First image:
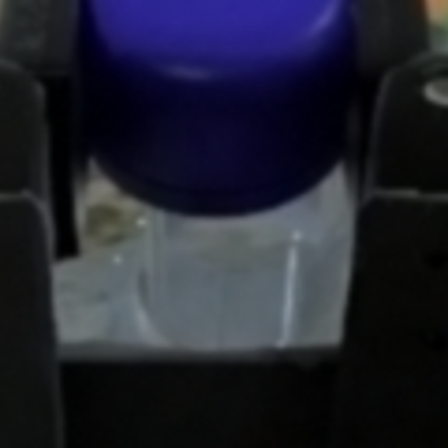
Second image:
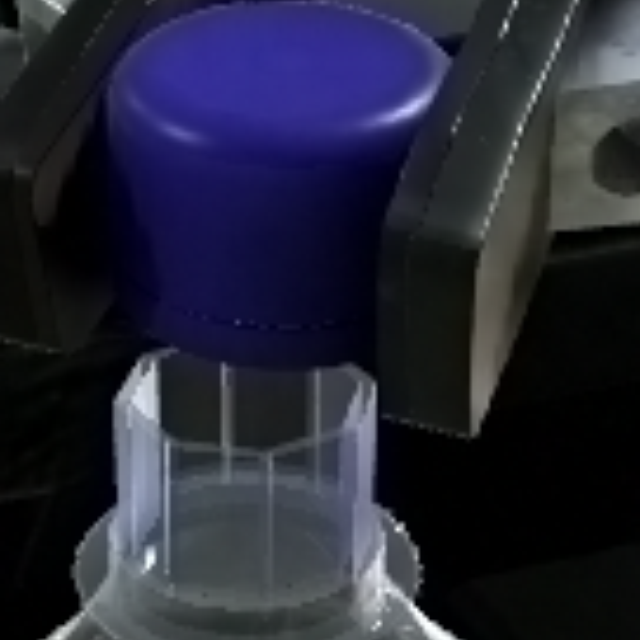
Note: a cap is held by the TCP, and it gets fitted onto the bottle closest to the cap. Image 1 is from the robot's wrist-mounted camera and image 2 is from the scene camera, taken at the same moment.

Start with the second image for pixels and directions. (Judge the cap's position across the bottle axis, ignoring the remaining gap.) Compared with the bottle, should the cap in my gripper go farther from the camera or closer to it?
It should go farther from the camera.
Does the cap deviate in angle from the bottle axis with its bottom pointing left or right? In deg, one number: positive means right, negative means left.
-1.0
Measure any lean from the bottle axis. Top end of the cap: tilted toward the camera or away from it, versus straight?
Toward
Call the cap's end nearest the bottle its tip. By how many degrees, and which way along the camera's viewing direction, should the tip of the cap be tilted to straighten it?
5.4° toward the camera
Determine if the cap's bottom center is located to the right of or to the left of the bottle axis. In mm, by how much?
2.9 mm right
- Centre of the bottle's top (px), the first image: x=247, y=199
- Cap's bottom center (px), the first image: x=218, y=117
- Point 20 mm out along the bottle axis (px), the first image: x=255, y=83
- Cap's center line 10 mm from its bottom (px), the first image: x=216, y=49
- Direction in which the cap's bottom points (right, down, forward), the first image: [0.01, 0.71, 0.70]
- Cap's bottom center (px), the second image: x=280, y=277
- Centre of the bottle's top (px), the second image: x=246, y=390
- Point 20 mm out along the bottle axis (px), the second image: x=246, y=186
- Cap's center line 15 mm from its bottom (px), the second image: x=285, y=121
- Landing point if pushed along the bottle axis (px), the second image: x=279, y=405
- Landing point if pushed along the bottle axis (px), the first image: x=215, y=188
